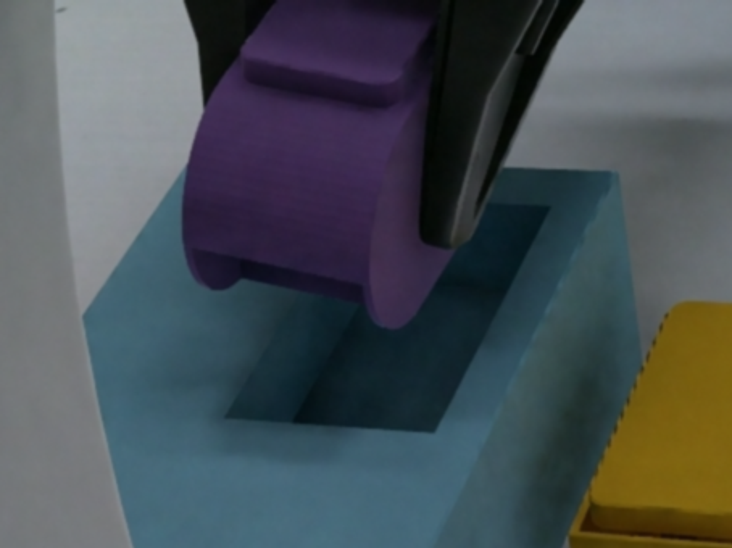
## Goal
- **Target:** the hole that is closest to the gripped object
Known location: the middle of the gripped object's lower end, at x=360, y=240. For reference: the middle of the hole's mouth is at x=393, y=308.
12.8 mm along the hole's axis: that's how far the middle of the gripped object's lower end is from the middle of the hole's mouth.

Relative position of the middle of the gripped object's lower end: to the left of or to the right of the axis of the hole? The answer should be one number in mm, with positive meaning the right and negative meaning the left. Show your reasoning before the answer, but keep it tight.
Leading end at x=360, y=240, hole at x=393, y=308
Gap along the axis ≈ 12.8 mm
Pushed straight in, it lands at x=372, y=304
Its miss has a component of 20.1 px to the left
Scale that way ≈ 5.98 px/mm
Offset = 20.1 / 5.98 = 3.4 mm
Final answer: -3.4
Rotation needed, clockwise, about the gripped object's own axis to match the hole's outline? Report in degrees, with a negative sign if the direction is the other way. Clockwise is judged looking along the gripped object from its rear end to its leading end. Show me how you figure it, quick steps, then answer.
Across its leading end, its midline runs from x=272, y=222 to x=450, y=259
Matched to the hole, that would run from x=270, y=226 to x=452, y=255
So it's rolled about 4° clockwise
Final answer: -4
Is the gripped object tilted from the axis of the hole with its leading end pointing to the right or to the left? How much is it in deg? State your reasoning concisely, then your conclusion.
Leading end at x=360, y=240
30 mm back along its center line: x=350, y=91
If it were straight, that would be at x=331, y=83
The difference has a component of 16.5 px to the right
At about 6.26 px/mm, that's 16.5 / 6.26 = 2.6 mm
Its rear end leans asin(2.6 / 30) = 5° that way, so its leading end points to the left
Final answer: Left, 5°
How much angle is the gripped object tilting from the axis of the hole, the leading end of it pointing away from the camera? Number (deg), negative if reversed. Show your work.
If it were straight, the gripped object would be seen about 59° from end-on
It's seen about 52° from end-on
Its rear end leans 59 - 52 = 7° nearer to the camera, so its leading end points further from the camera
Final answer: 7
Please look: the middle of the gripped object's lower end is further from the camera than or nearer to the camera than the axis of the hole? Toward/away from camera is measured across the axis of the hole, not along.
Further
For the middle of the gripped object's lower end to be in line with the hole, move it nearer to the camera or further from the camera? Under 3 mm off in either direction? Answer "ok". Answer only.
ok
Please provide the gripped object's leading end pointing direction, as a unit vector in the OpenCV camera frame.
[0.07, 0.76, 0.65]
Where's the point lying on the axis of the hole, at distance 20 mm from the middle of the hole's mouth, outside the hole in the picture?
x=375, y=206
